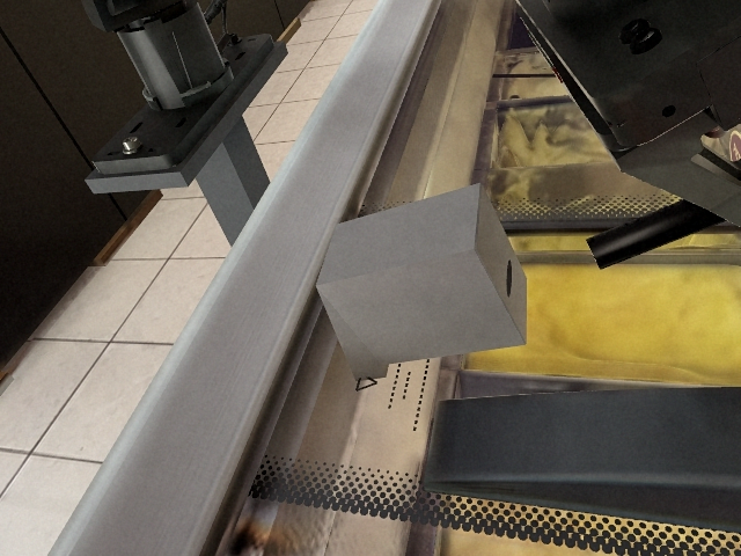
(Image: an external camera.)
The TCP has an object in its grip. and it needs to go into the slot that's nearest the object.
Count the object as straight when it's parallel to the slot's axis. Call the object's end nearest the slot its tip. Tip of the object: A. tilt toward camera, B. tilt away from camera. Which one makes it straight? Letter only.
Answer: B

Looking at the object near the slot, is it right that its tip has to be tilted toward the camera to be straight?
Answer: No

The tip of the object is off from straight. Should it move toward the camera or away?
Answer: away

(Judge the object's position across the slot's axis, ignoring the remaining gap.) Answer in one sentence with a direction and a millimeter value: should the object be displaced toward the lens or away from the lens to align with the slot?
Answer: It should be displaced 2.5 mm toward the lens.

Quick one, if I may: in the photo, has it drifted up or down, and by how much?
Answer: Up, 2.4 mm

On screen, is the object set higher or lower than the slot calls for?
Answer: higher

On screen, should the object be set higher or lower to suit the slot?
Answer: lower

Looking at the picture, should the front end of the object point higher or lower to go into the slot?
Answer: higher

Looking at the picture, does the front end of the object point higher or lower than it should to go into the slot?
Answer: lower
